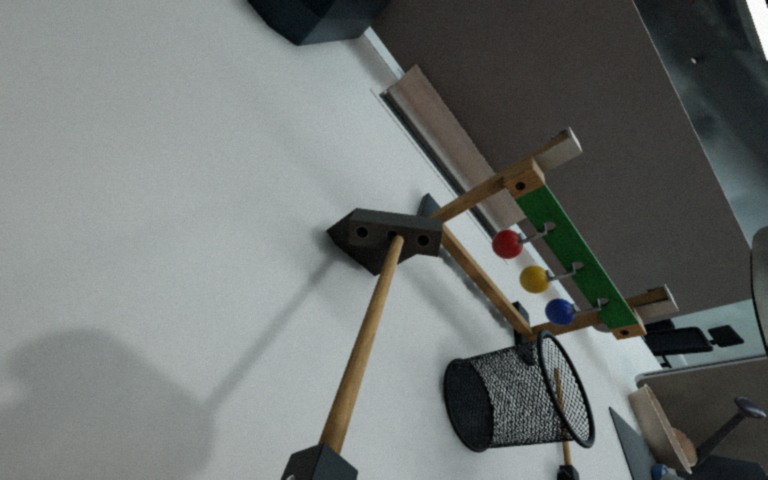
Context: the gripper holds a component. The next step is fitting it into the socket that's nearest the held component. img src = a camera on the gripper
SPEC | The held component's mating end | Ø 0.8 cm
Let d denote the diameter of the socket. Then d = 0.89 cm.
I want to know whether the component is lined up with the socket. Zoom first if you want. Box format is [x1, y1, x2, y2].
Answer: [360, 190, 460, 290]
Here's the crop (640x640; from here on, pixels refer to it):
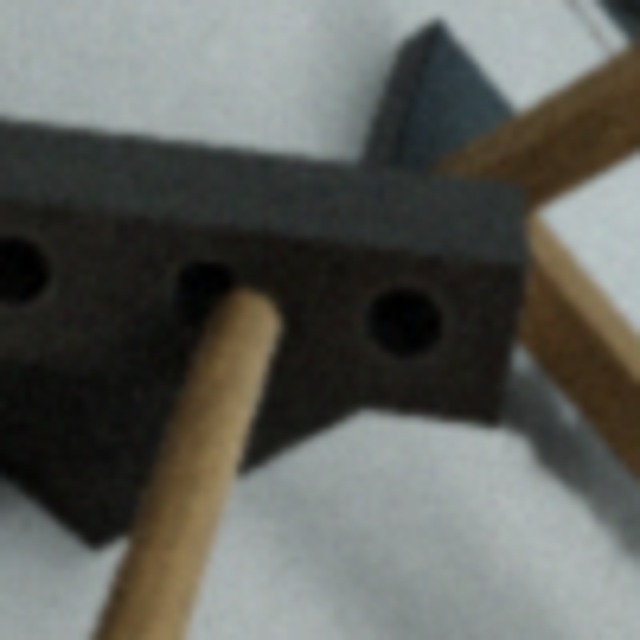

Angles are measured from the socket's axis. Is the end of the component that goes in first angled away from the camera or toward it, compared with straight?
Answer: toward

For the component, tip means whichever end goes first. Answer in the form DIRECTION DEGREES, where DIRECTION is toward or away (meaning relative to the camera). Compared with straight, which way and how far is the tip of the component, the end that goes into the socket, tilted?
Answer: toward 3

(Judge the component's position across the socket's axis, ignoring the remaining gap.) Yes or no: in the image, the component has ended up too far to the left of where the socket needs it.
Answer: No

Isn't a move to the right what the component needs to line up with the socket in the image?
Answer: No

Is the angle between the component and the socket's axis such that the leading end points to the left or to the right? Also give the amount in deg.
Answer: 2 degrees right

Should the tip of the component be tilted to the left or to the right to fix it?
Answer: The tip should be tilted to the left.

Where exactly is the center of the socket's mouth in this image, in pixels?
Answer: [206, 296]

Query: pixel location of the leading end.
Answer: [246, 316]

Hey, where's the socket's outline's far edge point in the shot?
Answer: [198, 329]

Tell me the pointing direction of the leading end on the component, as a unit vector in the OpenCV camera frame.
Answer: [0.19, -0.46, 0.87]

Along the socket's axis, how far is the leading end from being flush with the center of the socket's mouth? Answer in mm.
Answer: 3.6 mm

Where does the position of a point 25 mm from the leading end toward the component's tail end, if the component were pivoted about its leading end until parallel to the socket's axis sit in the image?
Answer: [223, 415]

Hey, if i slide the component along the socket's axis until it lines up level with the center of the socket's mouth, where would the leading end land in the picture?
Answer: [248, 303]
